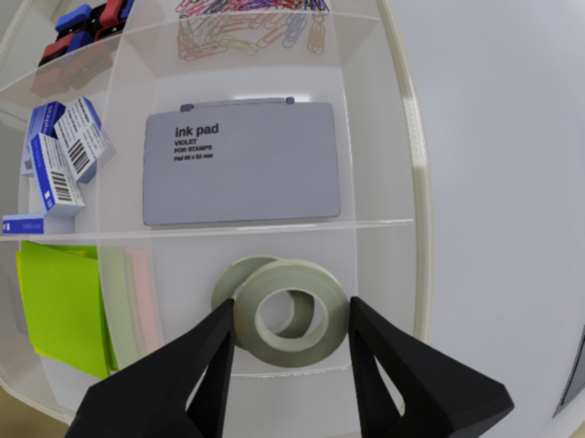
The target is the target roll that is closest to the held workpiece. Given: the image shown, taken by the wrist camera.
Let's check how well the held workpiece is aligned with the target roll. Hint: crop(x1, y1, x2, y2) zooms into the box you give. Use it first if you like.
crop(170, 140, 420, 390)
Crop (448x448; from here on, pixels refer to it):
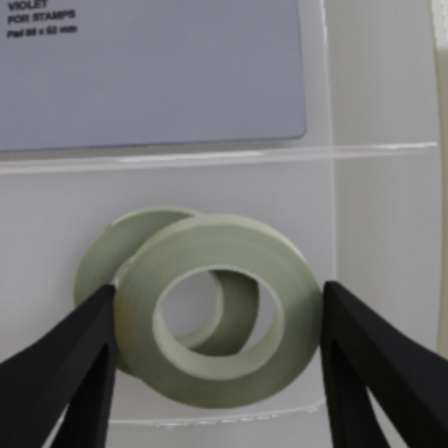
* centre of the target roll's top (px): (165, 302)
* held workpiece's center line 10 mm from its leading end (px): (218, 325)
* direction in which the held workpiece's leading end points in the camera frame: [-0.01, -0.07, 1.00]
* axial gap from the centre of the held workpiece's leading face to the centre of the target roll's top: 6.8 mm
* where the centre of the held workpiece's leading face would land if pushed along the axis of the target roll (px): (216, 300)
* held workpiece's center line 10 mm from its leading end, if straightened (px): (221, 322)
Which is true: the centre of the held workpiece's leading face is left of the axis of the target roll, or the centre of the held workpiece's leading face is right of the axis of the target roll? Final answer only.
right
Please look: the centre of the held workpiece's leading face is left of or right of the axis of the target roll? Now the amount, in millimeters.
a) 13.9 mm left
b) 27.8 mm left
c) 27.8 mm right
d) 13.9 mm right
d
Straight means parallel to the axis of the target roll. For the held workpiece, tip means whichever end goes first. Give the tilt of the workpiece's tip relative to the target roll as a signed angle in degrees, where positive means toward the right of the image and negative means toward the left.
+4°
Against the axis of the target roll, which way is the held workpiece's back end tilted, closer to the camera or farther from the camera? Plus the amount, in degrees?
farther, 5°
